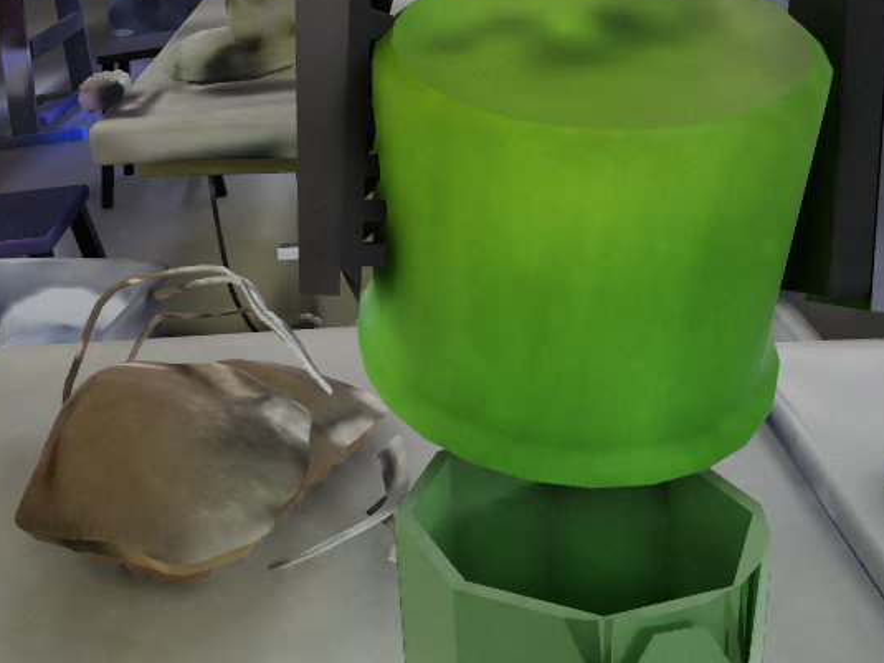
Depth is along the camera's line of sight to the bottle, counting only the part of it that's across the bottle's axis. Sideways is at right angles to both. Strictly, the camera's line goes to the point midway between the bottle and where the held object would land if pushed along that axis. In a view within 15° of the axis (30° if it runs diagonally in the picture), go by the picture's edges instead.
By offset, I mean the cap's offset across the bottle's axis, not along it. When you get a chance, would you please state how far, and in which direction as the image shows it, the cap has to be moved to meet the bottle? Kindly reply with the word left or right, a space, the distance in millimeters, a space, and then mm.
right 2 mm
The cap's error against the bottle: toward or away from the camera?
Away
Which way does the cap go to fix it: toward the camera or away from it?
Toward the camera, 15 mm.
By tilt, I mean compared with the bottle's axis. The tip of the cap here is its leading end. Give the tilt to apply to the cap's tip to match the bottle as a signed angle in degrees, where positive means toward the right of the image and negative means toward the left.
+9°
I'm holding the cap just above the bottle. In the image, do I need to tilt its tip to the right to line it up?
Yes
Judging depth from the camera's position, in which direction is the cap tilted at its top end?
Toward the camera's position
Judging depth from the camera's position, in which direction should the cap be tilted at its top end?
Away from the camera's position
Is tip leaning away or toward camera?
away
